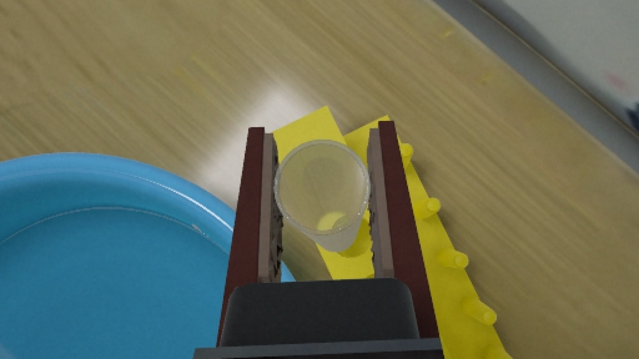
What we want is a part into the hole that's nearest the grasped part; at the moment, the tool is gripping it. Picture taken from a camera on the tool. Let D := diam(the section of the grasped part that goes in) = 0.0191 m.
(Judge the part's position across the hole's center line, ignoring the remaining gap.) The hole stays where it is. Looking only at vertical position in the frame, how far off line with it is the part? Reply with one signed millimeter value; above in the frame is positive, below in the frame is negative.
+2 mm
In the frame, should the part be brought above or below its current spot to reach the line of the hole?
Below
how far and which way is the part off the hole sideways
7 mm left
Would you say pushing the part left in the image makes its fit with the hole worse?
Yes
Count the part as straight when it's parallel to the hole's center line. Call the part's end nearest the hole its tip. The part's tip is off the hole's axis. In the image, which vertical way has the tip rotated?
Down
